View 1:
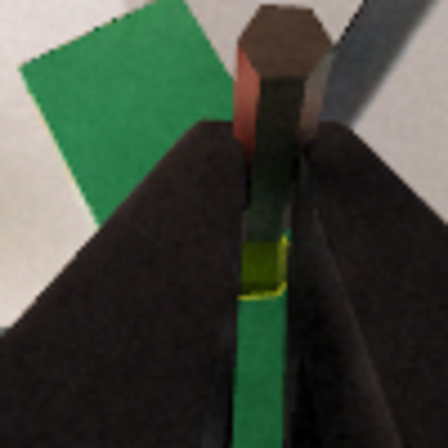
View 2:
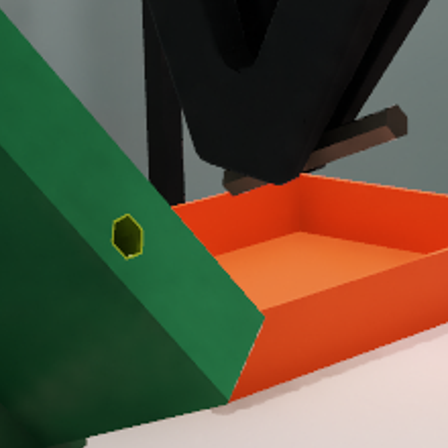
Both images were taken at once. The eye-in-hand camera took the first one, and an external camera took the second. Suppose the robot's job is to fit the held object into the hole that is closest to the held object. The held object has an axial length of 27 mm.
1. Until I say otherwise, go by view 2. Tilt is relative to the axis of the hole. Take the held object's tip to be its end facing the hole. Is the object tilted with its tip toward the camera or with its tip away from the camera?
It's tilted 1.9° with its tip away from the camera.

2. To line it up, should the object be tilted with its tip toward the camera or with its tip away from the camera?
Tilt it 1.9° with its tip toward the camera.

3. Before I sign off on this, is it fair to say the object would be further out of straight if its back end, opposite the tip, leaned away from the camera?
No

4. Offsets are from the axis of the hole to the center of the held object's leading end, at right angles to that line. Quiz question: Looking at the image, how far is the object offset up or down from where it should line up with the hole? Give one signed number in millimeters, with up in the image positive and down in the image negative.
+2.3 mm
